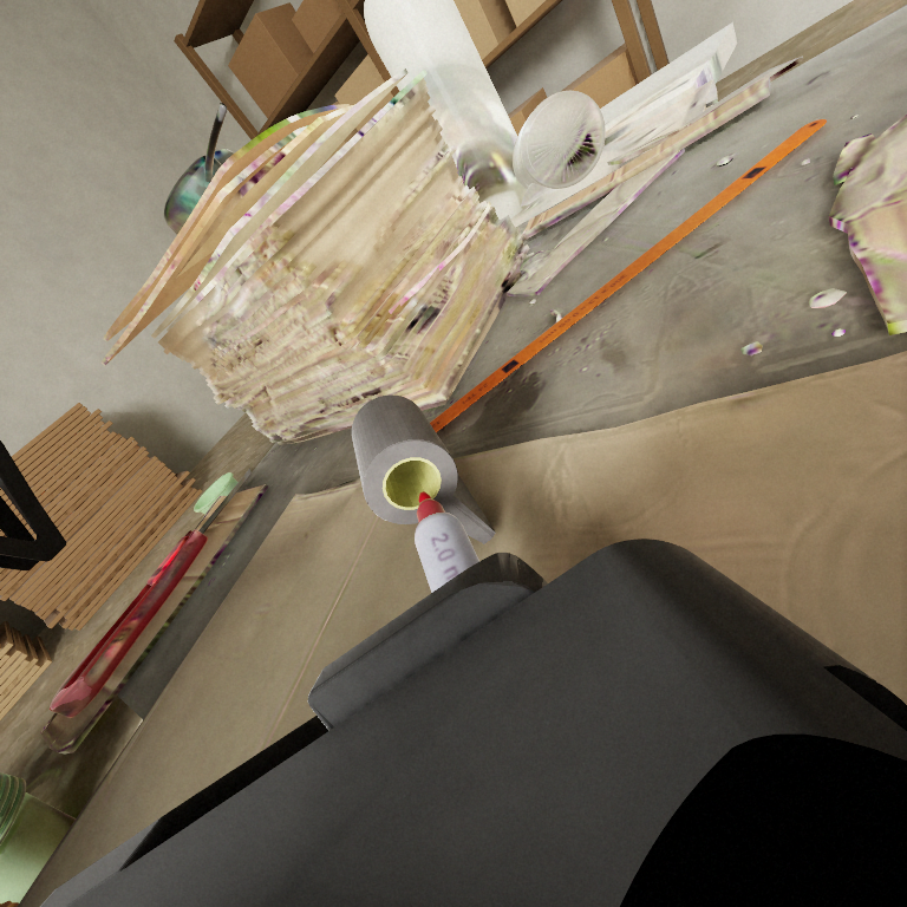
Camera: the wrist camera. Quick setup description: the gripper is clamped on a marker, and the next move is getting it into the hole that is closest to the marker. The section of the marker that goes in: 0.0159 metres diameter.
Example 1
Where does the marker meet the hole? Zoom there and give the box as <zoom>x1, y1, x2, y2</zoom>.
<zoom>330, 430, 490, 590</zoom>
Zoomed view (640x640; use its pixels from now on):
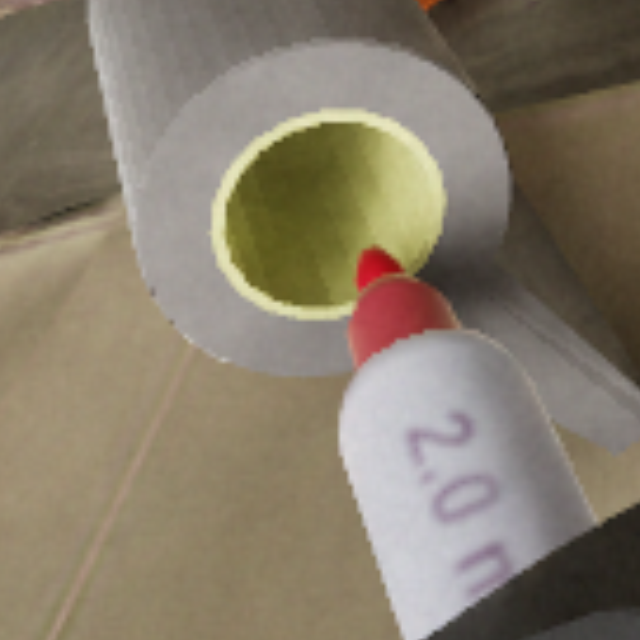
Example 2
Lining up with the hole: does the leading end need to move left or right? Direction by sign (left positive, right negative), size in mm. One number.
2.0
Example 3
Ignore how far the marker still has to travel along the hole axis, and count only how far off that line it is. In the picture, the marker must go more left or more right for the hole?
More left
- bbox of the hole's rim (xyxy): [224, 121, 431, 308]
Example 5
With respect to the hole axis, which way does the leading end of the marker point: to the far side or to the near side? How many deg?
near side, 12 deg
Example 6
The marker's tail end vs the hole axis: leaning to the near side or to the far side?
far side
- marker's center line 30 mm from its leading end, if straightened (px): (461, 457)
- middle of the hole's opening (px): (330, 217)
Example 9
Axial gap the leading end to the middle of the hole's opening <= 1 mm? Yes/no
yes
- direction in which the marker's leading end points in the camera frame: [-0.32, -0.59, 0.74]
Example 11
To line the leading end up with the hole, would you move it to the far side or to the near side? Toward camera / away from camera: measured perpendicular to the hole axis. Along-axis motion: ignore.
near side
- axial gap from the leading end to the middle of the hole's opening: 0.3 mm
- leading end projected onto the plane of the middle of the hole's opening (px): (369, 251)
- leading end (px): (370, 253)
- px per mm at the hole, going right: 11.6
